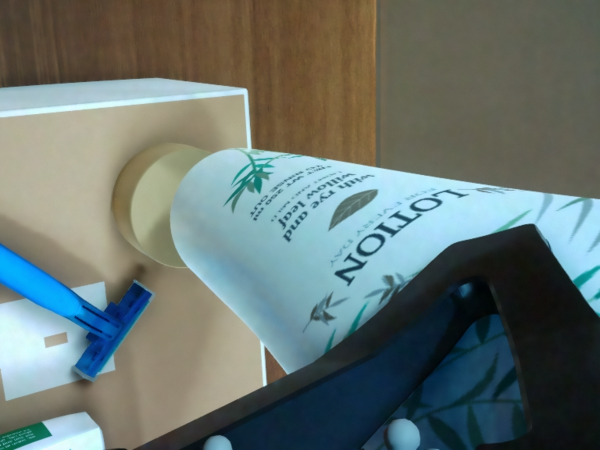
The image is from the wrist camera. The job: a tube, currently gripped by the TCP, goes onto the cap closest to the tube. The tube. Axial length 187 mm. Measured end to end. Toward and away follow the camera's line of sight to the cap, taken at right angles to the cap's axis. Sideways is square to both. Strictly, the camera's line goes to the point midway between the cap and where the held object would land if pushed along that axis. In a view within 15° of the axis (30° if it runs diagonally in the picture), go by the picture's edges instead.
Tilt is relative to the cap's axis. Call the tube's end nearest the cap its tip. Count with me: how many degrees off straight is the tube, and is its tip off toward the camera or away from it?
9 degrees, away from the camera.

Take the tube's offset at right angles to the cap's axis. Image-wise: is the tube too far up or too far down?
Too far up

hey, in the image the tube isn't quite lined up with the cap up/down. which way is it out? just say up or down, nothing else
up

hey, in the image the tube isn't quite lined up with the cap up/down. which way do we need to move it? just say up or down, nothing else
down

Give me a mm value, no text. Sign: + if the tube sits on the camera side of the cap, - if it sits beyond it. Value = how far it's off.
-1.9
